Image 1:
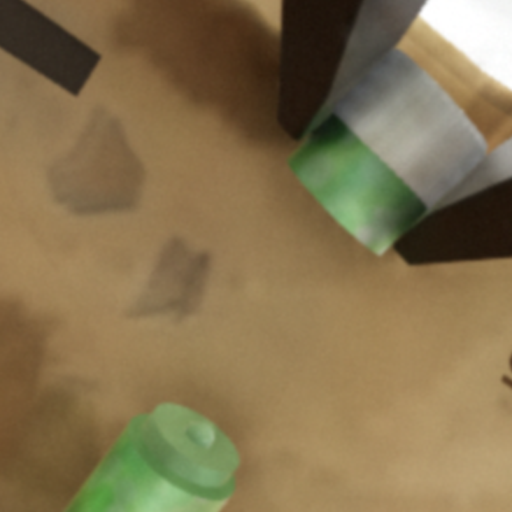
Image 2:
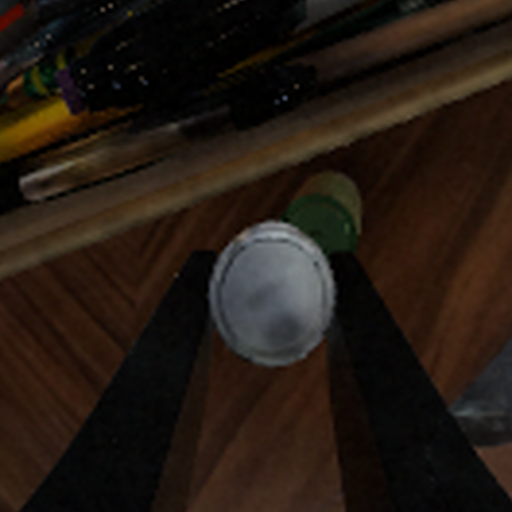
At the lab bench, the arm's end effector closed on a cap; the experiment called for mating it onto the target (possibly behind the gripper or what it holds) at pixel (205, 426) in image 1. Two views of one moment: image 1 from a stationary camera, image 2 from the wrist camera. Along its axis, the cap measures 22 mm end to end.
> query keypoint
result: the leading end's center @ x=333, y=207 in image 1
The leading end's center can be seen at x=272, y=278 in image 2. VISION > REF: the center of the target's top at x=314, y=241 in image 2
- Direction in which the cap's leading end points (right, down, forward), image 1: [-0.73, 0.67, 0.14]
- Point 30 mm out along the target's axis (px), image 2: x=305, y=280

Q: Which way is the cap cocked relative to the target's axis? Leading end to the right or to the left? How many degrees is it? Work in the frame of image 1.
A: 7 deg left
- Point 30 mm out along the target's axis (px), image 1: x=327, y=275
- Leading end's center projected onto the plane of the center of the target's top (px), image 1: x=182, y=399
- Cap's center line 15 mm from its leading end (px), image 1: x=410, y=132
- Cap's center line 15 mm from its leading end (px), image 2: x=273, y=292

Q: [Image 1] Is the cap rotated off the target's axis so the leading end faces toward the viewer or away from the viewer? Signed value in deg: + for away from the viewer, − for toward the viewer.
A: -7

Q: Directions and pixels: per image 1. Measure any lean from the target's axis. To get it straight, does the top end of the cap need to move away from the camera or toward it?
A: Toward
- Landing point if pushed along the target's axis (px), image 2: x=291, y=229

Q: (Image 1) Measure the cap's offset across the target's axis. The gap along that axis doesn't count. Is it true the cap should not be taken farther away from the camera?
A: Yes

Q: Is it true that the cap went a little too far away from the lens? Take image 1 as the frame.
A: Yes
